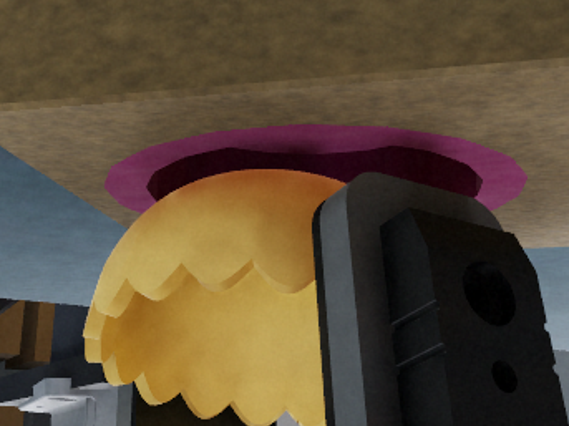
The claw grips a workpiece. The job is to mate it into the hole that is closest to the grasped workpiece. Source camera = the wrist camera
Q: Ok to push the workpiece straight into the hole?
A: Not yet. Swing the workpiece's rear end 3.3 degrees right and 15.3 degrees away from the camera, pivoting on its leading end. Shift the workpiece 4.6 mm right. Then guide it straight in.
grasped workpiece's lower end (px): (279, 217)
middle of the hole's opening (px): (312, 191)
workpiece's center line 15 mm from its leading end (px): (272, 324)
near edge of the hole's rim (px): (315, 139)
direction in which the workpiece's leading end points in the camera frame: [0.08, -0.76, 0.65]
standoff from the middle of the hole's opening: 3.7 mm
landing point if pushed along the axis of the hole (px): (279, 190)
